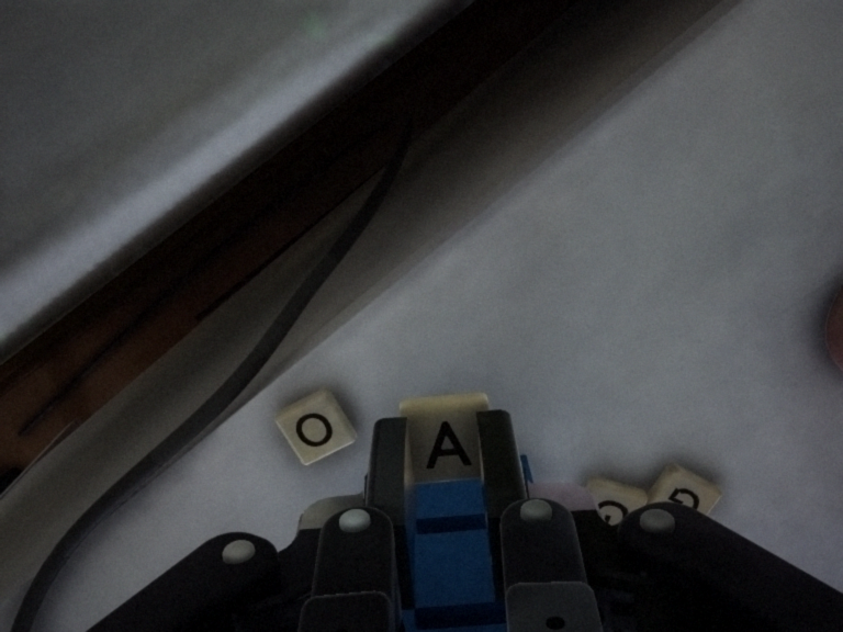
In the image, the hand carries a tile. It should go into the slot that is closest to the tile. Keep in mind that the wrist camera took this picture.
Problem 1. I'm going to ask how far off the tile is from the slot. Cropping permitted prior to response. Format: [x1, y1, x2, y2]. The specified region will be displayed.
[270, 272, 630, 632]
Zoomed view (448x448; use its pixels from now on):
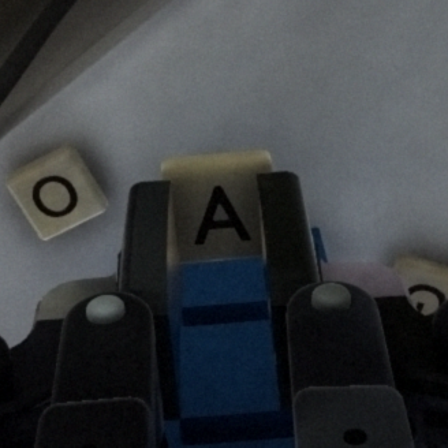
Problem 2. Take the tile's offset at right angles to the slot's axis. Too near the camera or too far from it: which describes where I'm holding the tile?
Too far from it.
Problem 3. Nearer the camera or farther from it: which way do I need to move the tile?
Nearer the camera.
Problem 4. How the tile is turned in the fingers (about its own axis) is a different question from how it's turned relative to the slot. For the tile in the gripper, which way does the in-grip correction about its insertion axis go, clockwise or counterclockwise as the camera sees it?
clockwise
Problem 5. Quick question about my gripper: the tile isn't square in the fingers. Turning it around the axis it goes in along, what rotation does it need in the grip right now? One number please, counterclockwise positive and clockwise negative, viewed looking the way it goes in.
-2°
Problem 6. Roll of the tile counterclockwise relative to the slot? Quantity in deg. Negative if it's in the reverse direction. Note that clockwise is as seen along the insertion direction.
+1
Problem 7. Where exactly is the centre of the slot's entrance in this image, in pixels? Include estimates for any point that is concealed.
[239, 427]
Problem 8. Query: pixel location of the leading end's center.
[224, 256]
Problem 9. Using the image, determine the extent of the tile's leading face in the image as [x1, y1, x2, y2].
[170, 245, 279, 267]
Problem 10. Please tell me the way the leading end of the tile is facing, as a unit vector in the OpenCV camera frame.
[0.09, 0.95, 0.31]
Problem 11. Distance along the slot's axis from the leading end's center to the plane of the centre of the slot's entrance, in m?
0.0336 m
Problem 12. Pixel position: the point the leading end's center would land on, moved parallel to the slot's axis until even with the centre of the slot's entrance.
[239, 413]
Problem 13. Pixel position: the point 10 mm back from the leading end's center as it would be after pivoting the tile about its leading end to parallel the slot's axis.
[219, 205]
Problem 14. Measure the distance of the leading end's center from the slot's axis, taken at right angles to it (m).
0.0039
